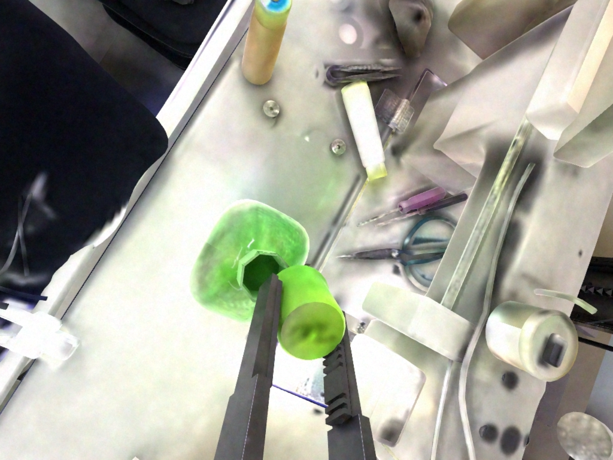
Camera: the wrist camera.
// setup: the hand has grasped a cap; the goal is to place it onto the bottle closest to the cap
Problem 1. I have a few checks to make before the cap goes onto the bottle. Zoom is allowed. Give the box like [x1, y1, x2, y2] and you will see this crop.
[220, 210, 390, 380]
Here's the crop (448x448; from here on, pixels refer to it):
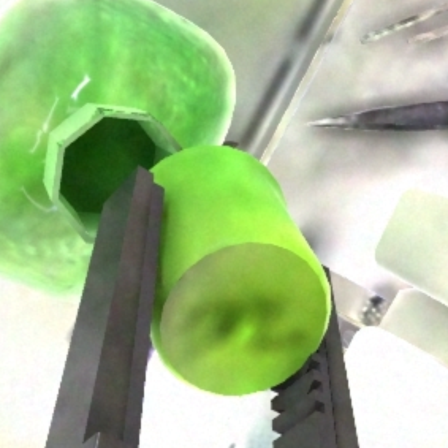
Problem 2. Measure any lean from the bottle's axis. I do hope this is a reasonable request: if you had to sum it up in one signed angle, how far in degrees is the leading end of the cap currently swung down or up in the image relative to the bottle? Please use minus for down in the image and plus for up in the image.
+13.9°
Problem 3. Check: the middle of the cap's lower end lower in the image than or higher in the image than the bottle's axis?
lower
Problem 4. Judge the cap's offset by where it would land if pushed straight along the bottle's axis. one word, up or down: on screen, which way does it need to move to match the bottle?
up
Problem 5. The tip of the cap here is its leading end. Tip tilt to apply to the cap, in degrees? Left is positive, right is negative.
+2.4°
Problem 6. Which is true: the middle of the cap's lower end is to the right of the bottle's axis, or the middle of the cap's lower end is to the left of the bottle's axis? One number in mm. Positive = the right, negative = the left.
17
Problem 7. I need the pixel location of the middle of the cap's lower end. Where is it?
(204, 224)
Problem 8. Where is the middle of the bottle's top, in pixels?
(122, 178)
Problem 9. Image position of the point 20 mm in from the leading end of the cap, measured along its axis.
(226, 271)
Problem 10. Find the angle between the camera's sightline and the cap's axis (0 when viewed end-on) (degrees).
28.9
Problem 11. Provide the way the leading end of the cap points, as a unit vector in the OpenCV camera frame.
[-0.24, -0.24, 0.94]
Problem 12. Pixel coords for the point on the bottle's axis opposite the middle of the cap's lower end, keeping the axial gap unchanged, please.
(127, 182)
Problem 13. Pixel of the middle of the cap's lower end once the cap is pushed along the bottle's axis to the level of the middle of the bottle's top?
(196, 218)
